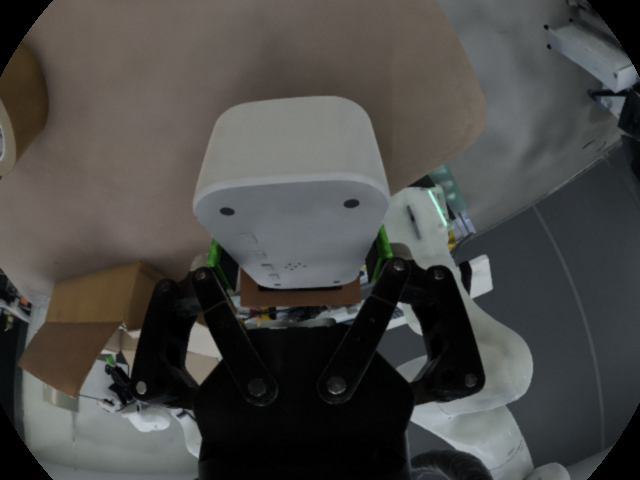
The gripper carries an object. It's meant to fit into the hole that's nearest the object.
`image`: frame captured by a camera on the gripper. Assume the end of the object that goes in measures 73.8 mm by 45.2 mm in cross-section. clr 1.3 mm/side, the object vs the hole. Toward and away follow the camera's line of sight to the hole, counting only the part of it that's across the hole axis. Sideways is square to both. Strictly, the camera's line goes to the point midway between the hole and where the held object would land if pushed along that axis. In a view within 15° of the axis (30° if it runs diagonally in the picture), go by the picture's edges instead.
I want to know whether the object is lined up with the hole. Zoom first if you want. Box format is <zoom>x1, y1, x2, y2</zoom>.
<zoom>140, 20, 500, 380</zoom>
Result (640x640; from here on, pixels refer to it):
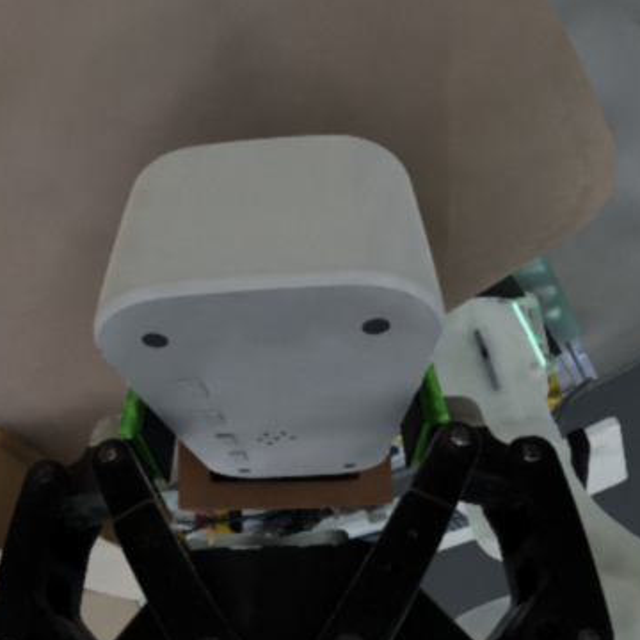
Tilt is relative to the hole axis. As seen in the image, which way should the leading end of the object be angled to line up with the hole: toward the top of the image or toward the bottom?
top
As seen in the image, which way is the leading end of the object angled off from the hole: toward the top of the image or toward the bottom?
bottom
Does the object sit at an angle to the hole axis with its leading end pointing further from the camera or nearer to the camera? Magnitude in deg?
further, 10°
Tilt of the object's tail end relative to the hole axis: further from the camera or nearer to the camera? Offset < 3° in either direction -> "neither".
nearer
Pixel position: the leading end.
(296, 429)
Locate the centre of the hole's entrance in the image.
(286, 434)
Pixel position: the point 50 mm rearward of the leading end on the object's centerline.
(288, 383)
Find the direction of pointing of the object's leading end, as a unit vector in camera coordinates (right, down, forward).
[0.01, 0.41, 0.91]
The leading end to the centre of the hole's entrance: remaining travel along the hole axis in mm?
Can't tell exactly from this far: about 9 to 32 mm. A closer look would help.
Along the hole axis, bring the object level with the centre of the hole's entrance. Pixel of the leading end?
(288, 434)
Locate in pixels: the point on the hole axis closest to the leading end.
(294, 429)
